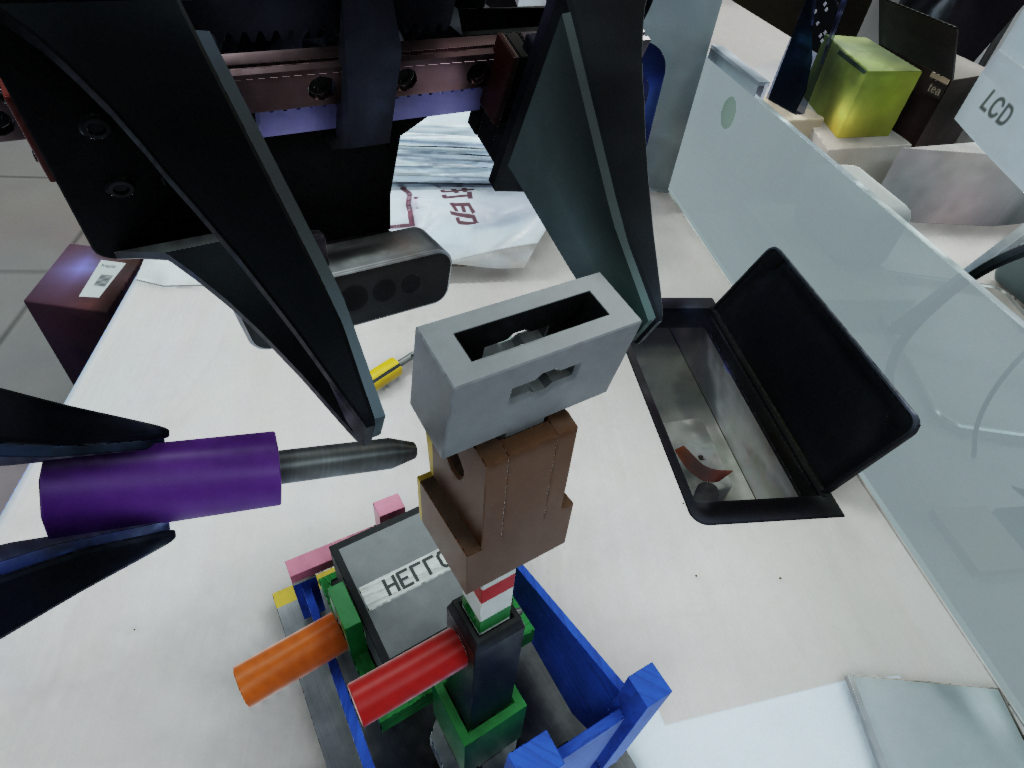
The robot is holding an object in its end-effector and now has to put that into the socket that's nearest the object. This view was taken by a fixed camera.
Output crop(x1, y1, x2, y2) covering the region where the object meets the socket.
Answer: crop(240, 340, 480, 580)
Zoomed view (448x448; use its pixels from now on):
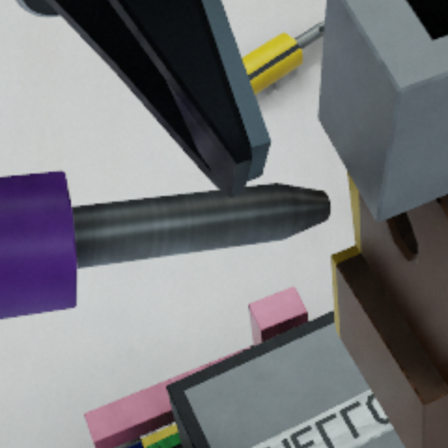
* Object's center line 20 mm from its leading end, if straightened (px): [169, 268]
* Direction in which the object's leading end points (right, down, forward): [0.89, -0.07, 0.46]
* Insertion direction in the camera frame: [0.84, -0.32, 0.43]

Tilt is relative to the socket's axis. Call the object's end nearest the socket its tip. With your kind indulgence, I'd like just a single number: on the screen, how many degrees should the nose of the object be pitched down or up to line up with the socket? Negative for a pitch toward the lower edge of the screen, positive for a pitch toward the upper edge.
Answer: +14.0°

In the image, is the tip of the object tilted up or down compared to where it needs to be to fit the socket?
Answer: down
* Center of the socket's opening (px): [400, 227]
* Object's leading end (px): [327, 205]
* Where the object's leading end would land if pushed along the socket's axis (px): [382, 183]

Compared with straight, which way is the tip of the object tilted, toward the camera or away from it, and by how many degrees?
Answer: Away from the camera, 3.6°
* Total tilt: 14.5°
